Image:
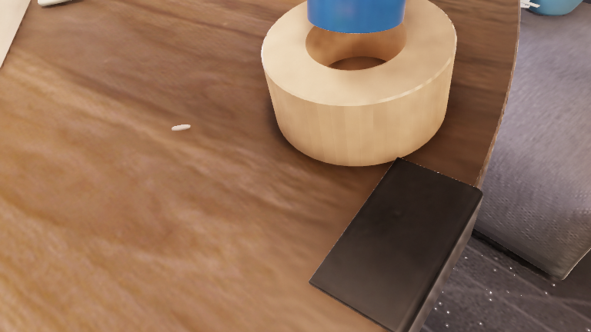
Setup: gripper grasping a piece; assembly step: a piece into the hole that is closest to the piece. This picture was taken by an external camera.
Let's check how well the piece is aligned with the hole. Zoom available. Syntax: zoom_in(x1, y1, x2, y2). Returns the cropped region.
zoom_in(240, 0, 430, 190)
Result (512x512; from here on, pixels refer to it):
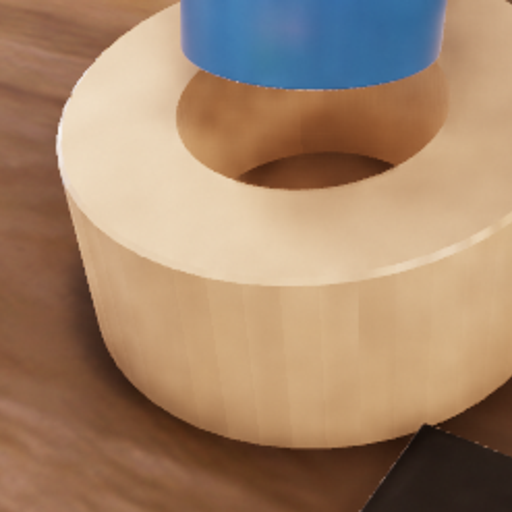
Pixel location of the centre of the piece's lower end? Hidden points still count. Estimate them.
(309, 45)
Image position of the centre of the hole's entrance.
(310, 102)
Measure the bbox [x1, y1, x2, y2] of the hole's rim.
[176, 25, 450, 189]
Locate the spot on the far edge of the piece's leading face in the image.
(303, 7)
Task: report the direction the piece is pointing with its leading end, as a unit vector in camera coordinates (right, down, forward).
[0.02, 0.80, 0.60]
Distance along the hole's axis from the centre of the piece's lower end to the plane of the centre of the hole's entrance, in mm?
6.4 mm
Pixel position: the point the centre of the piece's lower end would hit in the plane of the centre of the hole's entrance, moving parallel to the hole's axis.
(311, 93)
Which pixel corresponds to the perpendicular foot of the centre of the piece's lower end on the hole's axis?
(308, 54)
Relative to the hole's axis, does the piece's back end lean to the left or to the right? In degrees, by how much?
6.2° right
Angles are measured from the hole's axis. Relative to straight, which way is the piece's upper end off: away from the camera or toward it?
Its upper end is off away from the camera.
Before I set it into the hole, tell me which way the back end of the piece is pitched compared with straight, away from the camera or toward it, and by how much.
Away from the camera by 14.5°
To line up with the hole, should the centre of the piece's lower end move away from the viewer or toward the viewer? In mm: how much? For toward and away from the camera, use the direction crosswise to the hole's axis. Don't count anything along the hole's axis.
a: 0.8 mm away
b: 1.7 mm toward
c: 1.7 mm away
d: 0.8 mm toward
b
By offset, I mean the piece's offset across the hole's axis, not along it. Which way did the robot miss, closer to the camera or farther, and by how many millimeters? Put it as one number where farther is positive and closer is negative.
+1.7 mm
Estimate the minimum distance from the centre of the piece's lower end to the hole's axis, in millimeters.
1.7
